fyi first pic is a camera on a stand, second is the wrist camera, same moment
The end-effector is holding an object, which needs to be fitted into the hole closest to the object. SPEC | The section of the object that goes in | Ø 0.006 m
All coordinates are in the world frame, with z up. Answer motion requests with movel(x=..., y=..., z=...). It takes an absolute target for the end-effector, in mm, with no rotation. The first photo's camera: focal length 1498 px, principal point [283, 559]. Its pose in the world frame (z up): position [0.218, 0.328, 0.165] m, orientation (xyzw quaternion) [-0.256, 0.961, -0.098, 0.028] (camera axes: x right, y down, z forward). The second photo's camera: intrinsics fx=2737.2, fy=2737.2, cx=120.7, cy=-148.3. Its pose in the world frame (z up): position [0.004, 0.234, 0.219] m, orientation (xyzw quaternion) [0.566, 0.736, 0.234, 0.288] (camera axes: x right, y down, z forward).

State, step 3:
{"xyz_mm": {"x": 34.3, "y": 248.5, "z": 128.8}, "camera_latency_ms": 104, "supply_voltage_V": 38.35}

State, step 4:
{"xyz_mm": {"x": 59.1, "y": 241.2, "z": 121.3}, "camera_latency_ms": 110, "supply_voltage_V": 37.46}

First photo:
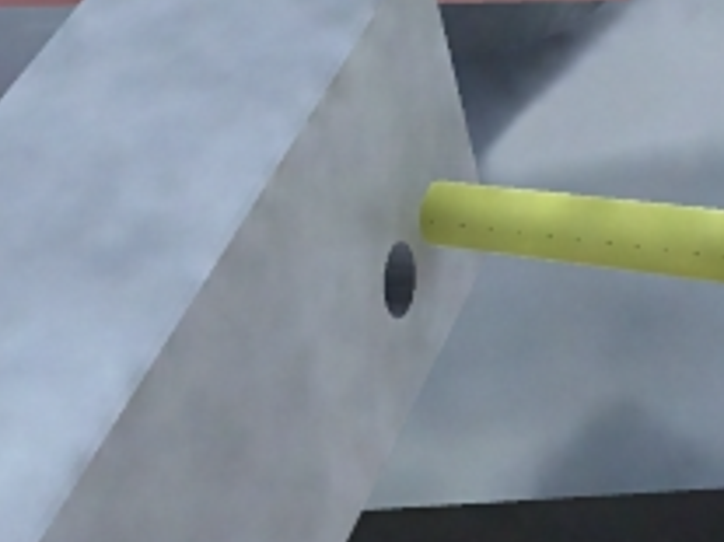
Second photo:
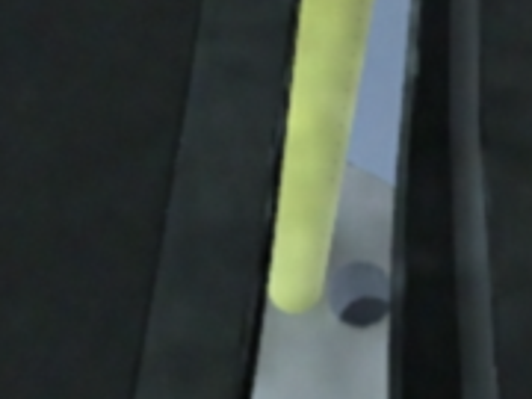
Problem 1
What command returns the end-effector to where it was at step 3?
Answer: movel(x=34.3, y=248.5, z=128.8)
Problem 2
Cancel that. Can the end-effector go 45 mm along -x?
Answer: movel(x=14.1, y=241.2, z=121.3)
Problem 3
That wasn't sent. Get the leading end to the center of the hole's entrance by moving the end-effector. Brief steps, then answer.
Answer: Now at {"x": 59.1, "y": 241.2, "z": 121.3}
Move by {"x": -0.3, "y": 7.2, "z": -0.9}
x: 59.1 - 0.3 = 58.8
y: 241.2 + 7.2 = 248.4
z: 121.3 - 0.9 = 120.4
So: movel(x=58.8, y=248.4, z=120.4)
